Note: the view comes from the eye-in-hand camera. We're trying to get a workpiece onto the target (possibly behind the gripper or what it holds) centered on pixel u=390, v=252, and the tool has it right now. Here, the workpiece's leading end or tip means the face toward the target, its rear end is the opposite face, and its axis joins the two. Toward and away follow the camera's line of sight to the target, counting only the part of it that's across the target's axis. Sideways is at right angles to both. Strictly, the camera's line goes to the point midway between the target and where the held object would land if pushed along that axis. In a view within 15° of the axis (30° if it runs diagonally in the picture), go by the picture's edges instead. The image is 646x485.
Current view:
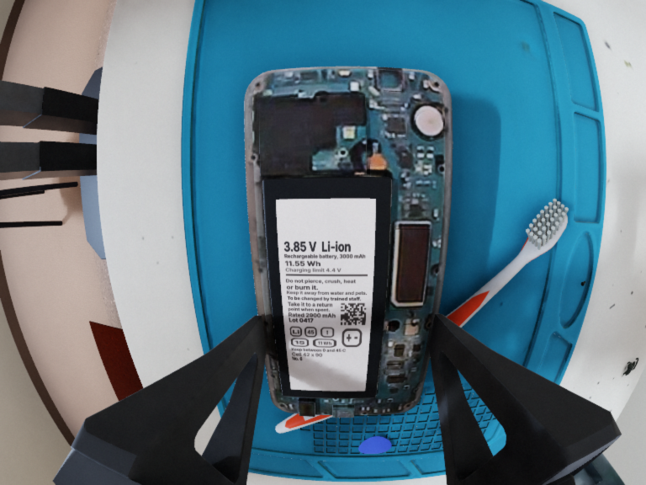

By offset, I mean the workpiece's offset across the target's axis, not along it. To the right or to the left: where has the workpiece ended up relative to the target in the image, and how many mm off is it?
To the left, 18 mm
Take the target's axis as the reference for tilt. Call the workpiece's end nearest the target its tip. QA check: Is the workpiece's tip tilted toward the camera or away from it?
The tip is tilted 3.4° toward the camera.
